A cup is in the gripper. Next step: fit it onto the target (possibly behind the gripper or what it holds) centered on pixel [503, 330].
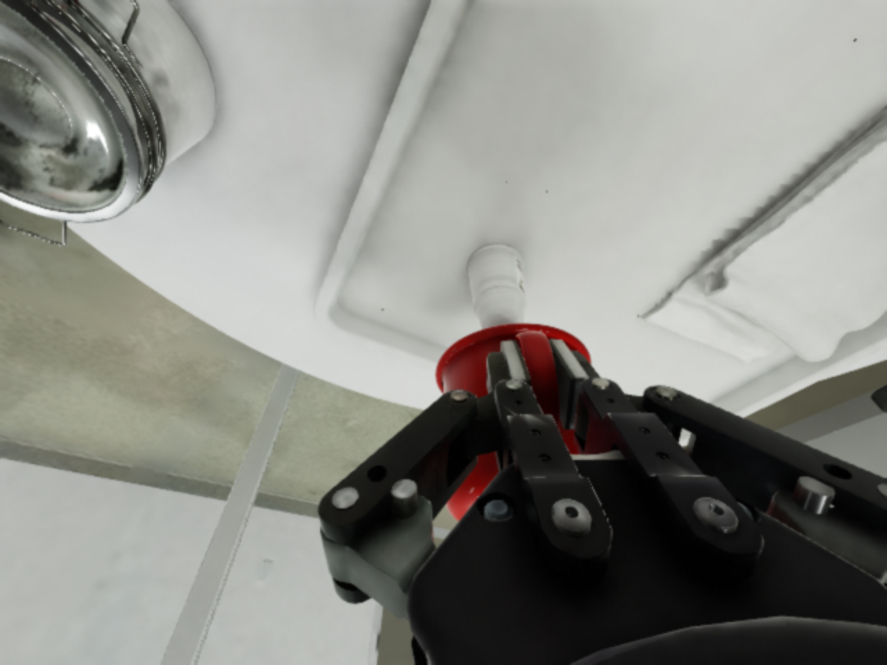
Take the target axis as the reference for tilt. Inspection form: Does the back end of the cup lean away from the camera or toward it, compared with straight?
The back end leans 4° away from the camera.

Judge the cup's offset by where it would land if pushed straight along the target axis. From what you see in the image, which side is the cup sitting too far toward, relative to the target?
The right
